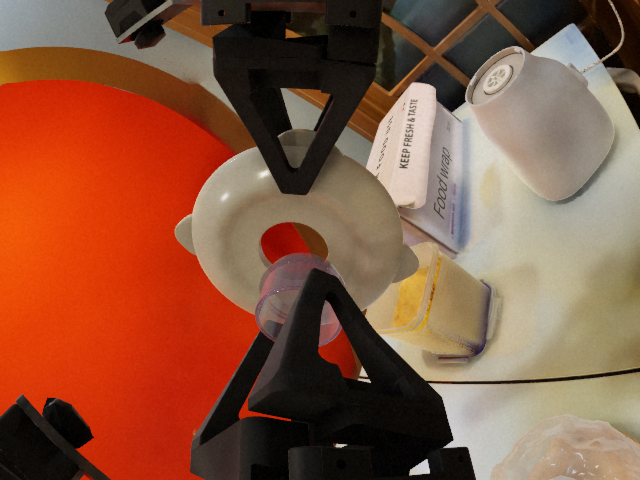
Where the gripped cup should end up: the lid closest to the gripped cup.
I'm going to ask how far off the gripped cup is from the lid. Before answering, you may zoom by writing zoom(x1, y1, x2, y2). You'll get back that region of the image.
zoom(210, 120, 510, 420)
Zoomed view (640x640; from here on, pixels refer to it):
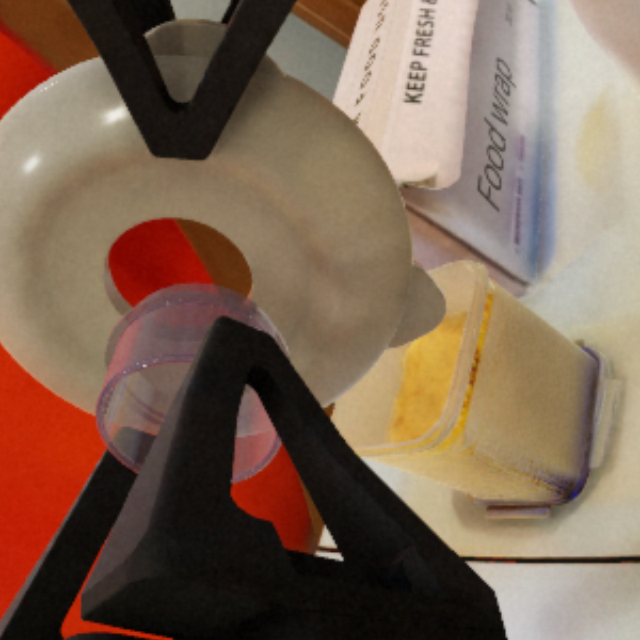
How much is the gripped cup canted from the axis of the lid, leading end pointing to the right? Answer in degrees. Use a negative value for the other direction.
-1
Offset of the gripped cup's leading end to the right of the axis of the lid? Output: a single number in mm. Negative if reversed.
+9.8
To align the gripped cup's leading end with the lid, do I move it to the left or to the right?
Left
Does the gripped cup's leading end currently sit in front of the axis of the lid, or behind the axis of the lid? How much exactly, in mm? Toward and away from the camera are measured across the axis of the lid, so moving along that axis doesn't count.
4.2 mm in front
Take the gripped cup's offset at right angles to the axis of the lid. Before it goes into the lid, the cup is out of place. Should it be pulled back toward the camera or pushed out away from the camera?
Pushed out
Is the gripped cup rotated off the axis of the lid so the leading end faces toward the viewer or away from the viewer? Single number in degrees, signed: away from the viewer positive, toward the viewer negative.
+1
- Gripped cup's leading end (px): (200, 347)
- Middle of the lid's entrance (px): (174, 296)
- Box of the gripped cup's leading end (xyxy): [123, 282, 278, 403]
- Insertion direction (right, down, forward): [0.07, -0.54, 0.84]
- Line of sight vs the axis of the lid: 37 degrees
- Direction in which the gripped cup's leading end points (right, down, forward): [0.06, -0.53, 0.85]
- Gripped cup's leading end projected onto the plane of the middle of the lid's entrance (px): (210, 291)
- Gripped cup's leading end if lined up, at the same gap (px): (160, 351)
